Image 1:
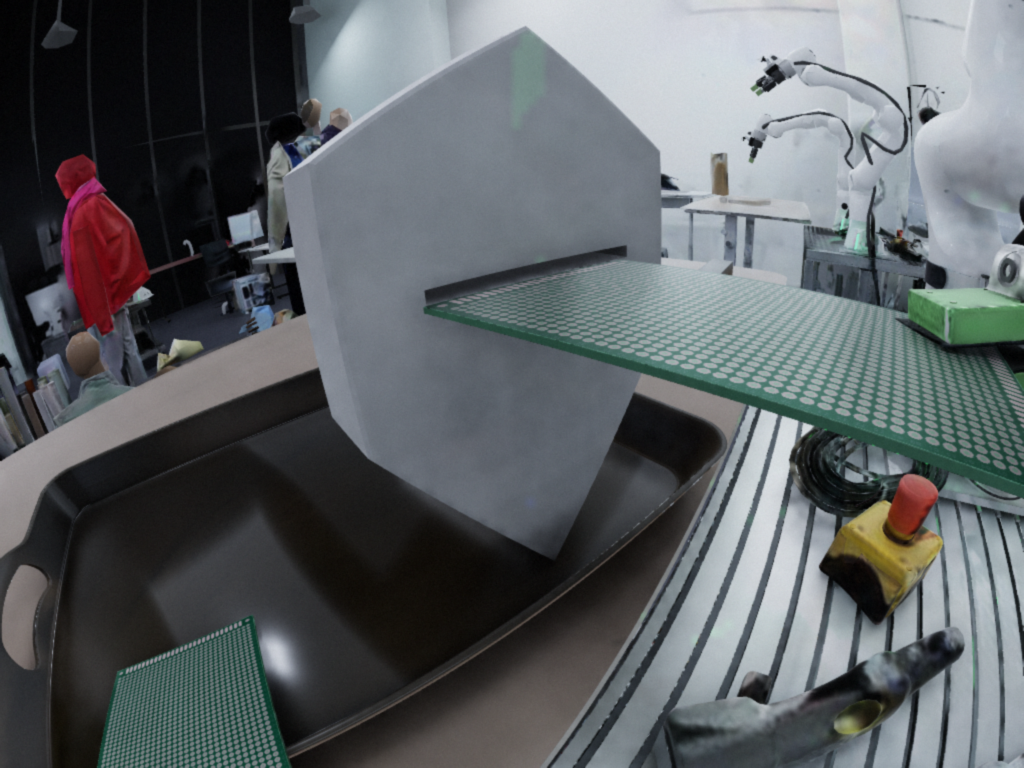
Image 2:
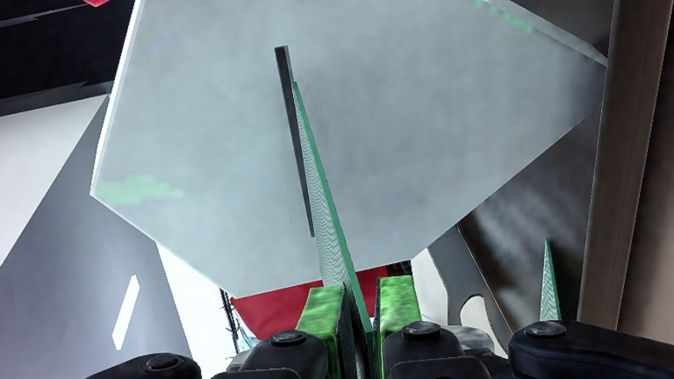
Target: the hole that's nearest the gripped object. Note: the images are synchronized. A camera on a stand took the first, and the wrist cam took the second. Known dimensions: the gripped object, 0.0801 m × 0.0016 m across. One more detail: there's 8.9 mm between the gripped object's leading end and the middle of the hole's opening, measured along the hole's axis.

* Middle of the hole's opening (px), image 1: (544, 268)
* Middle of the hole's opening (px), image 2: (300, 151)
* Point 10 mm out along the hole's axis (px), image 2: (304, 166)
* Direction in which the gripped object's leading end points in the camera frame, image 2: [-0.17, -0.51, 0.84]
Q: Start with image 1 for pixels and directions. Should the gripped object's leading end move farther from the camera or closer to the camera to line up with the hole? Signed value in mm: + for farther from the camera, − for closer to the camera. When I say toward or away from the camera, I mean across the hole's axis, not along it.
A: 8.3
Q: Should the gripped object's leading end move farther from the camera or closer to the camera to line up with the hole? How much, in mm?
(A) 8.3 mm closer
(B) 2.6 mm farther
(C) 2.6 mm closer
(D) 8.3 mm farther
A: D
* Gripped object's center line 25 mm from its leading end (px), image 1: (617, 290)
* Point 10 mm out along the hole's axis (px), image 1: (567, 272)
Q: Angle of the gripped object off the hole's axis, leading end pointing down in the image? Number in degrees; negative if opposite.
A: 2.1
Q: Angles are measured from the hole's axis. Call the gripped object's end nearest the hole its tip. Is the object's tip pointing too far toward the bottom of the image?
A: Yes
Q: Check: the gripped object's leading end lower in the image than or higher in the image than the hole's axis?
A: Lower
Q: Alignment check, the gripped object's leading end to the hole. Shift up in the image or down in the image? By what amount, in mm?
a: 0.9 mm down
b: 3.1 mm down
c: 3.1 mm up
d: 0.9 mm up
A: c
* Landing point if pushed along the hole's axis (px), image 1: (522, 275)
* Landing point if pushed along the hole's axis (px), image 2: (305, 170)
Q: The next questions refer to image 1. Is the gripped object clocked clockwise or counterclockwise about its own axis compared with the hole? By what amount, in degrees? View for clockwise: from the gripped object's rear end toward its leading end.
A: 2.0° clockwise
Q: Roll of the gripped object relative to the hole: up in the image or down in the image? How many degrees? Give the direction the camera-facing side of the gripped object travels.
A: 2.0° up
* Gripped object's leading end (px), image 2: (309, 184)
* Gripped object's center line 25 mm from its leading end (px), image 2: (319, 222)
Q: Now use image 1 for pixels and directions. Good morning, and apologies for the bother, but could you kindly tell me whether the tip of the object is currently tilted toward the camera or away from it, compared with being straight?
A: Toward
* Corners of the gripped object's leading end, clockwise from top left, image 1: (423, 306), (620, 259), (620, 263), (423, 313)
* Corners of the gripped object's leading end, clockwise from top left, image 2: (291, 81), (296, 81), (324, 270), (320, 271)
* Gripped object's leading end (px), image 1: (542, 279)
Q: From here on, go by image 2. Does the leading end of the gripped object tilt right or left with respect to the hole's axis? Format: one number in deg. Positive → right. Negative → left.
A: 0.2
